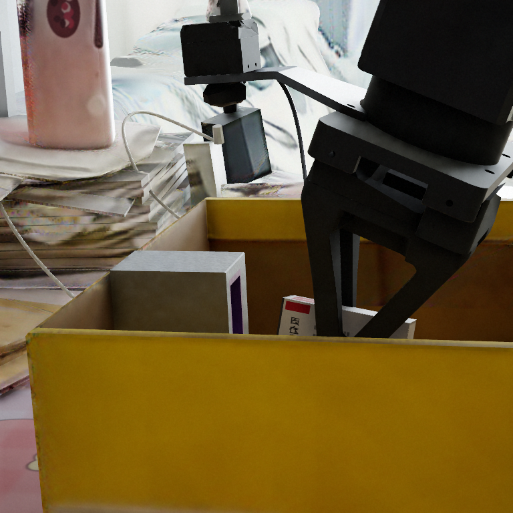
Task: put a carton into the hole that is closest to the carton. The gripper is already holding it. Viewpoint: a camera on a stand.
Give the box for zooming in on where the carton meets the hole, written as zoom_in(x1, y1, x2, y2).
zoom_in(170, 240, 340, 410)
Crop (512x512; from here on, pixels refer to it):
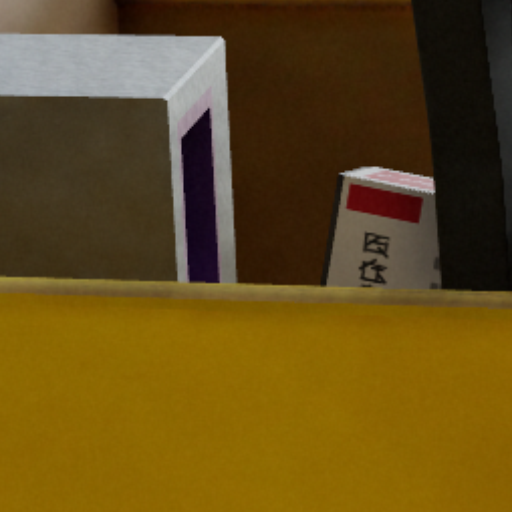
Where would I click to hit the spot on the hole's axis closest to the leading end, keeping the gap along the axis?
(344, 230)
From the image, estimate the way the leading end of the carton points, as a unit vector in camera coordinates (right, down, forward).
[-0.94, -0.18, 0.29]
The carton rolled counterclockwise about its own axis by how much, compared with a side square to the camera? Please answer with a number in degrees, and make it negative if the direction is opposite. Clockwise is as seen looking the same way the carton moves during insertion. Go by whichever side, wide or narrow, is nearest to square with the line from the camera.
9.2
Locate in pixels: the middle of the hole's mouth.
(201, 226)
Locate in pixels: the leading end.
(335, 269)
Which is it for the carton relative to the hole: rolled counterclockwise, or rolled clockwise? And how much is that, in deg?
clockwise, 11.7°
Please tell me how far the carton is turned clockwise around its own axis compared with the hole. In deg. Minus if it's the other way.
11.7
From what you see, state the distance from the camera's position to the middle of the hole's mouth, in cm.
53.4 cm
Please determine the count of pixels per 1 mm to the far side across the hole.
1.8
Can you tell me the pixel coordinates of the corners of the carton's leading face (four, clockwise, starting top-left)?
(336, 173), (366, 164), (334, 363), (303, 377)
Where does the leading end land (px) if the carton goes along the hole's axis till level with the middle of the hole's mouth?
(190, 265)
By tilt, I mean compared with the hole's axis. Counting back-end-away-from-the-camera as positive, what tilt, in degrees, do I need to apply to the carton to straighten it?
3.3 degrees
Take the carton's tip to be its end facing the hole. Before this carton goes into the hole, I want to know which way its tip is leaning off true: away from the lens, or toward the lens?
Away from the lens
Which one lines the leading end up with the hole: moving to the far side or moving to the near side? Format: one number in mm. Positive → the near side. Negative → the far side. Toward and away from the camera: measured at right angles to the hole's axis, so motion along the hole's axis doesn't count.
-5
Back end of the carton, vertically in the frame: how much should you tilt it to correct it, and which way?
9.8°, up
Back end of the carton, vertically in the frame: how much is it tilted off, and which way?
9.8°, down
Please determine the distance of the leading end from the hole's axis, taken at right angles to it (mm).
8 mm
